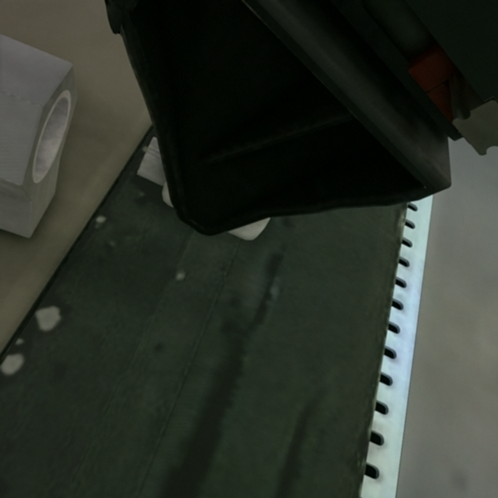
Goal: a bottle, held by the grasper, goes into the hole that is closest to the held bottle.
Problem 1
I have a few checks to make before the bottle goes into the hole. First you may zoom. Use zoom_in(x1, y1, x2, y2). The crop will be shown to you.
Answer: zoom_in(0, 40, 200, 240)
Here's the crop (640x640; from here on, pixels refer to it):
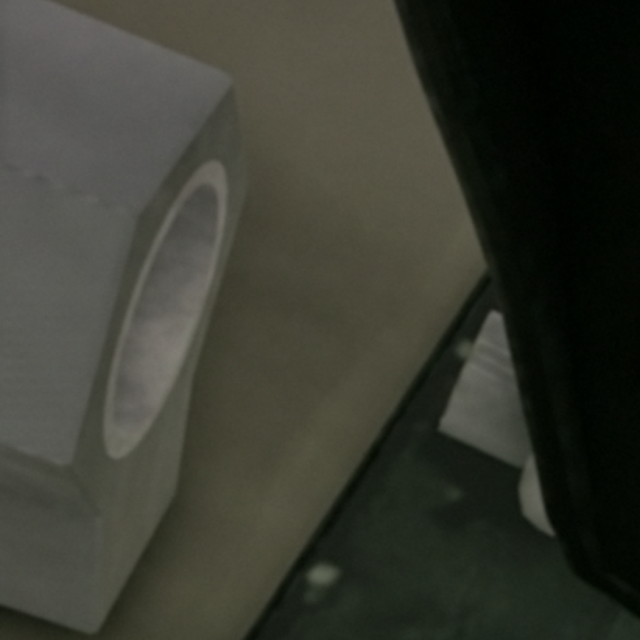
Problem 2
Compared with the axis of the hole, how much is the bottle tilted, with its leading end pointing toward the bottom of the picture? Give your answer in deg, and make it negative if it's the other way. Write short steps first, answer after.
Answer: Leading end at (464, 370)
10 mm back along its center line: (565, 418)
If it were straight, that would be at (569, 410)
The difference has a component of 8.9 px toward the bottom of the picture
At about 10.88 px/mm, that's 8.9 / 10.88 = 0.8 mm
Its back end leans asin(0.8 / 10) = 5° that way, so its leading end points toward the top of the picture
Answer: -5
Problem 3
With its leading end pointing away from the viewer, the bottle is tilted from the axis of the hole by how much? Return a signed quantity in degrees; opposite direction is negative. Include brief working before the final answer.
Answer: If it were straight, the bottle would be seen about 87° from end-on
It's seen about 92° from end-on
Its back end leans 92 - 87 = 5° away from the viewer, so its leading end points toward the viewer
Answer: -5
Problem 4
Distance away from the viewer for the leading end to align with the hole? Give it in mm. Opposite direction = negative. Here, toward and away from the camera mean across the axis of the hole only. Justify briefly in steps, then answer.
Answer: Leading end at (464, 370), hole at (168, 311)
Gap along the axis ≈ 26.1 mm
Pushed straight in, it lands at (177, 260)
Its miss has a component of 7.1 px toward the viewer
Scale that way ≈ 2.59 px/mm
Offset = 7.1 / 2.59 = 2.7 mm
Answer: 2.7
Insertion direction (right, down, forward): [-0.92, -0.33, -0.20]
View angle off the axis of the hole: 78°
